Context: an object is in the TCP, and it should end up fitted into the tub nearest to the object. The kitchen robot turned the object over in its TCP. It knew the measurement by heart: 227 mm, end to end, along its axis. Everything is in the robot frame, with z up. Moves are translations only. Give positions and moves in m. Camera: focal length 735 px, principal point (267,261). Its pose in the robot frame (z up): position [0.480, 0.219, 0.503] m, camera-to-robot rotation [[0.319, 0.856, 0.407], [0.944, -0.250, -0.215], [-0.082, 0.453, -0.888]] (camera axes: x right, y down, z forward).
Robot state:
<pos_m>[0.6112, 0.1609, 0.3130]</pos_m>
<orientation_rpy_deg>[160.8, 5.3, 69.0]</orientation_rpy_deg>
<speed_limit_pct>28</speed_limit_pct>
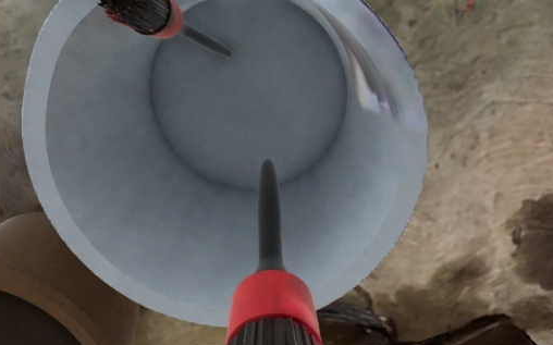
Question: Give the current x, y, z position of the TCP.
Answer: [0.6112, 0.1609, 0.3130]
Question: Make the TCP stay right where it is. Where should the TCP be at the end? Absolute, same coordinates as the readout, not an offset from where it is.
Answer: [0.6112, 0.1609, 0.3130]
